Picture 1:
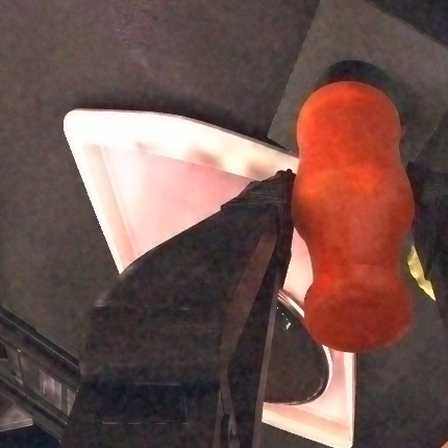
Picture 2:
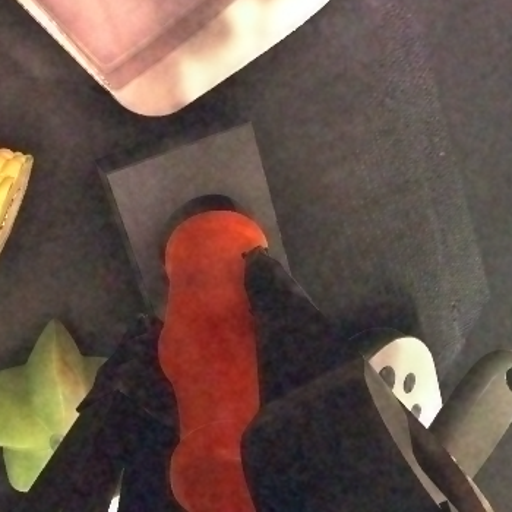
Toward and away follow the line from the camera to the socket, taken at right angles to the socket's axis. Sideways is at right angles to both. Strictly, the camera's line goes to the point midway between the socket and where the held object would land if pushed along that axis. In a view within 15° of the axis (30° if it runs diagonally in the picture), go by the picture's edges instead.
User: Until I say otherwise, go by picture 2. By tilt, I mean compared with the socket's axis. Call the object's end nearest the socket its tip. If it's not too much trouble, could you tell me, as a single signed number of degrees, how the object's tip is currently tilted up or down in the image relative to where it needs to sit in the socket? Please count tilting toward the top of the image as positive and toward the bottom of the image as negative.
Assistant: +15°
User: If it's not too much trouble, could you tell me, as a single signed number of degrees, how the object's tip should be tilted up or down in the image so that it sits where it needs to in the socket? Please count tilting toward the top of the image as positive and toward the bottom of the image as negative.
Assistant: -15°
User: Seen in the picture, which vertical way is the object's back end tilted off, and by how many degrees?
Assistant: Down, 15°
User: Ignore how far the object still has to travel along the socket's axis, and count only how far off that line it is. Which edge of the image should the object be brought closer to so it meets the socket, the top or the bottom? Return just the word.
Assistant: bottom
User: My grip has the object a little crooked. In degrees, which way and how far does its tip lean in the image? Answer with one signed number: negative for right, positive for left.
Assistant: -18°
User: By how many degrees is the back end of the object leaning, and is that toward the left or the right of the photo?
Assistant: 18°, toward the left.
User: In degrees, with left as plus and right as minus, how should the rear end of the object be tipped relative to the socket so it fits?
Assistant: -18°
